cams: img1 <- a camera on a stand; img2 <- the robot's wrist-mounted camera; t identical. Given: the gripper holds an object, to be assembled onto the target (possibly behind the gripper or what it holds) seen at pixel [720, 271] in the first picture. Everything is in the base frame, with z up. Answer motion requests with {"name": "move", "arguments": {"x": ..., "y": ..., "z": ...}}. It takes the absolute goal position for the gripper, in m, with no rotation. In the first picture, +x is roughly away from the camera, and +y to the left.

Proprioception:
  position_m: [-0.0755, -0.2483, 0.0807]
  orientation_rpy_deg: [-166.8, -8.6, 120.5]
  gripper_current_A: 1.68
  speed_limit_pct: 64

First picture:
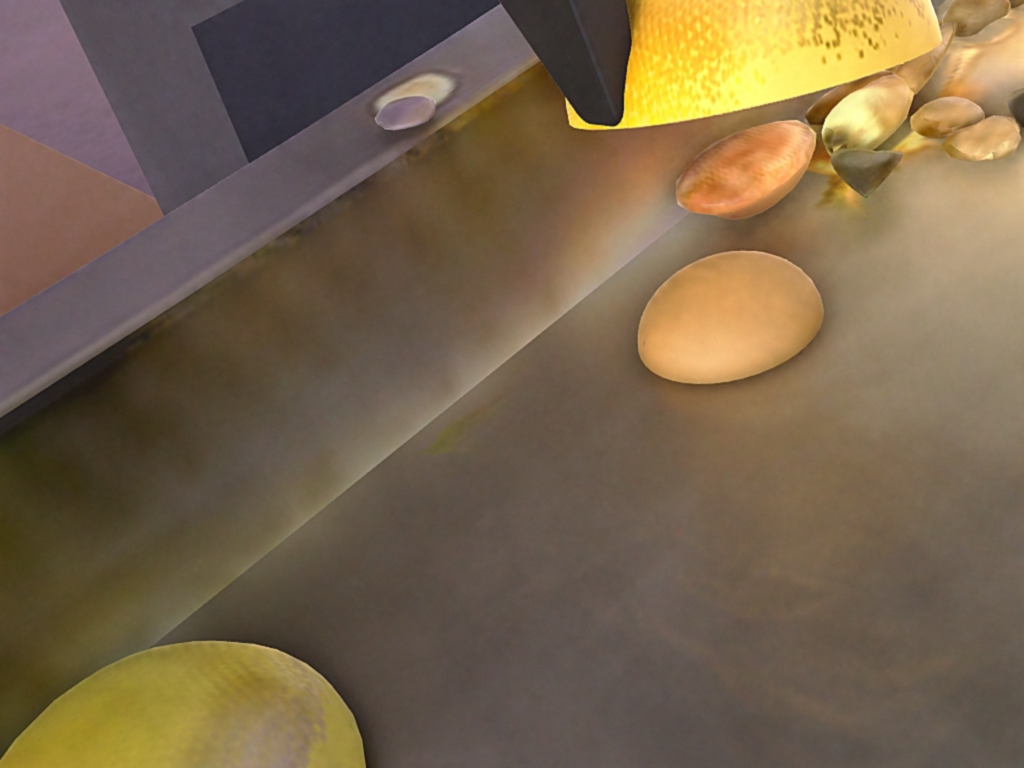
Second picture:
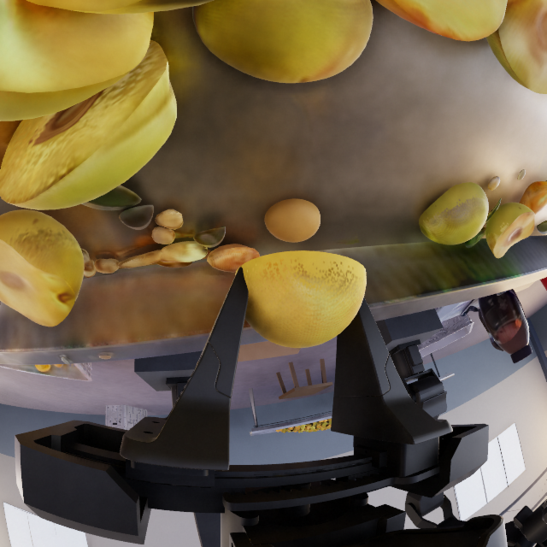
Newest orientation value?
[-166.8, -8.6, 120.5]
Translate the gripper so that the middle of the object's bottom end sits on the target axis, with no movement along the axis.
{"name": "move", "arguments": {"x": -0.0773, "y": -0.2400, "z": 0.0807}}
